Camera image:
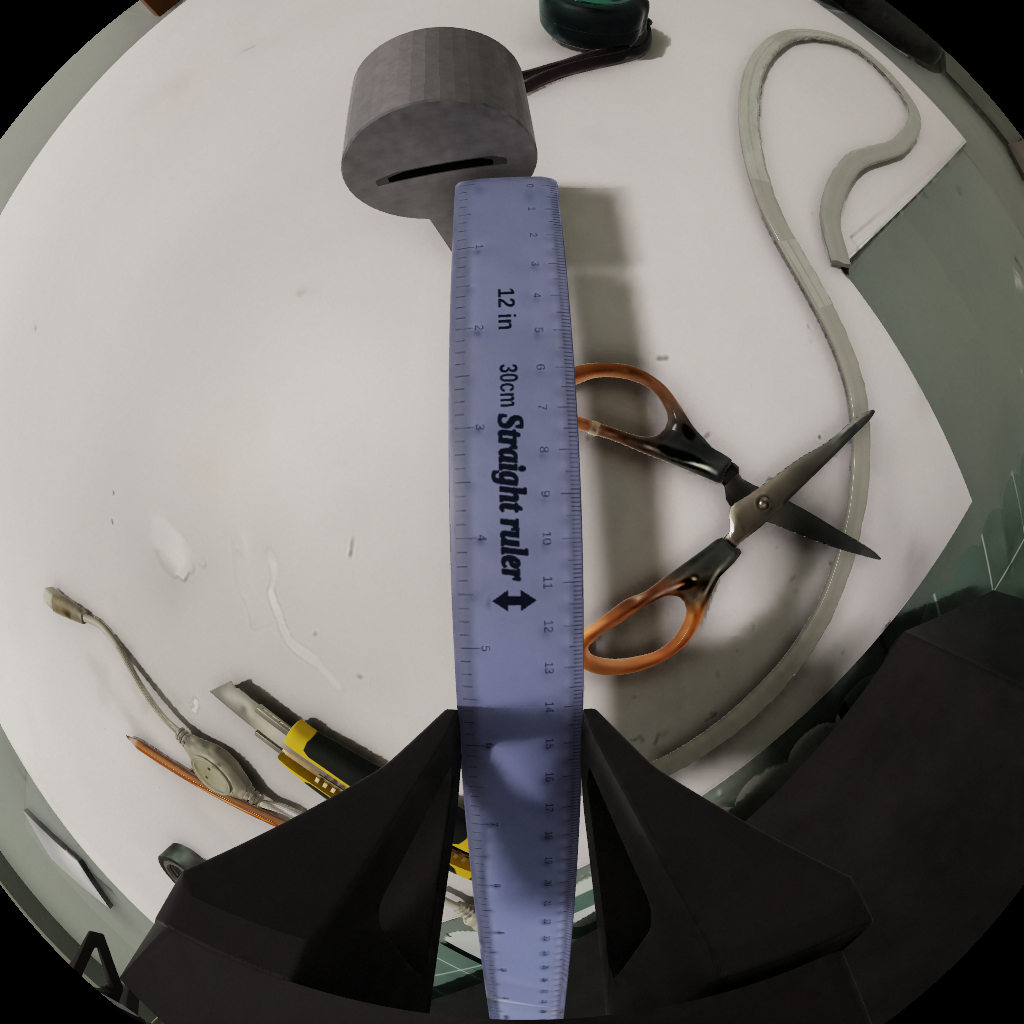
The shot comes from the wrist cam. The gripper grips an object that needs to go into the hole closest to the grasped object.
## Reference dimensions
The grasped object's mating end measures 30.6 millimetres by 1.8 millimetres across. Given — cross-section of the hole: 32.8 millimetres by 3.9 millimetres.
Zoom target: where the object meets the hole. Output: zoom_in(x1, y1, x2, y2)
zoom_in(290, 30, 710, 450)
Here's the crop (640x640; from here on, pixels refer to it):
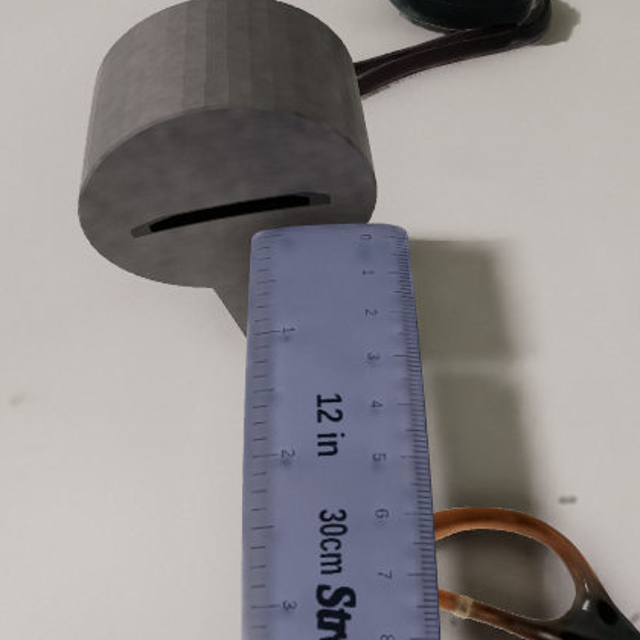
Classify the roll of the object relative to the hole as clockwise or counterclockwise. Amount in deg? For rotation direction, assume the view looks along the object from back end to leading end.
clockwise, 2°
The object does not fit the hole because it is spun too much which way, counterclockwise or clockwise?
clockwise
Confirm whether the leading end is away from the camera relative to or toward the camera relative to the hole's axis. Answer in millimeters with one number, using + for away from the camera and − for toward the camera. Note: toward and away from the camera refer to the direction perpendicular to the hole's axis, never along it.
1.7
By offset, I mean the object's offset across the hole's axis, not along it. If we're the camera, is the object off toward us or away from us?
away from us
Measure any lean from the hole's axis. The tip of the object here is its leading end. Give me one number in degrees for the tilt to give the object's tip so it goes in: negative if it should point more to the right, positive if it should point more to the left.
+4°
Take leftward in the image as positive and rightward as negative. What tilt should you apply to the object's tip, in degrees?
4°
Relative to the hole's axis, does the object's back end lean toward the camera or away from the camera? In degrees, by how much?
toward, 6°
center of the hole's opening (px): [227, 211]
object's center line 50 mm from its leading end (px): [334, 430]
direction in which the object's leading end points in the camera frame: [-0.03, -1.00, 0.04]
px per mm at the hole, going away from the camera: 3.0
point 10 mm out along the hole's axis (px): [229, 246]
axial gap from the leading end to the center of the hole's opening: 5.4 mm
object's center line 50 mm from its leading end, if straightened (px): [354, 443]
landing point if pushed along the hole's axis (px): [326, 207]
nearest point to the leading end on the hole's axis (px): [228, 229]
